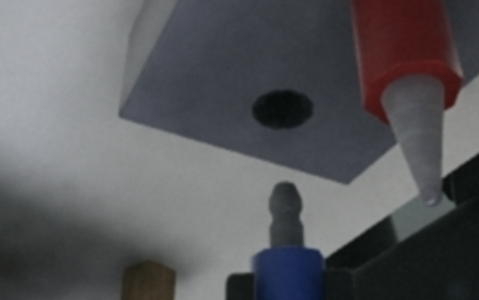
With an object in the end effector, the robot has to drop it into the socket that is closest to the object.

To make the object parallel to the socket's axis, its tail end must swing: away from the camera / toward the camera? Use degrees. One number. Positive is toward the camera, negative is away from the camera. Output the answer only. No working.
8

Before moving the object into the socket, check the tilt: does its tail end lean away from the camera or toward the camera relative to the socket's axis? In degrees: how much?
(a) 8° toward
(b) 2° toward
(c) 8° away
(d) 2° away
c

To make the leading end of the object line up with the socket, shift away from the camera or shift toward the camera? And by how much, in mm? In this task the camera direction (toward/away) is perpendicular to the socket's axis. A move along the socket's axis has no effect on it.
toward, 5.9 mm

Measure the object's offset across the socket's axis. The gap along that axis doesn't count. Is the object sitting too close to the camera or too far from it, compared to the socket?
Too far

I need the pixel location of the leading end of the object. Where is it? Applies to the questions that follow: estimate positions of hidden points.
(284, 185)

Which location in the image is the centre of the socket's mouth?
(282, 110)

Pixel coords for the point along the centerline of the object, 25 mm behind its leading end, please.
(288, 287)

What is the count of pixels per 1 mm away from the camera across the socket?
2.6

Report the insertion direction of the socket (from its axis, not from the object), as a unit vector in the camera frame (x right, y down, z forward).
[-0.03, -0.86, 0.52]

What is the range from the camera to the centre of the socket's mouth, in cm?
15.1 cm

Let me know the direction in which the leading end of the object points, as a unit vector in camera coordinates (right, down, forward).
[-0.03, -0.92, 0.39]

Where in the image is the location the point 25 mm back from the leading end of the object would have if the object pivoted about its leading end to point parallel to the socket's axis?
(288, 281)

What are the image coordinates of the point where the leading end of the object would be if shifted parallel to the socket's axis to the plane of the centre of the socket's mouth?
(282, 125)

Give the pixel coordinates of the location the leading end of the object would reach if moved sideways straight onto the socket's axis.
(285, 171)

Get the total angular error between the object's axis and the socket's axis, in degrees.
8°
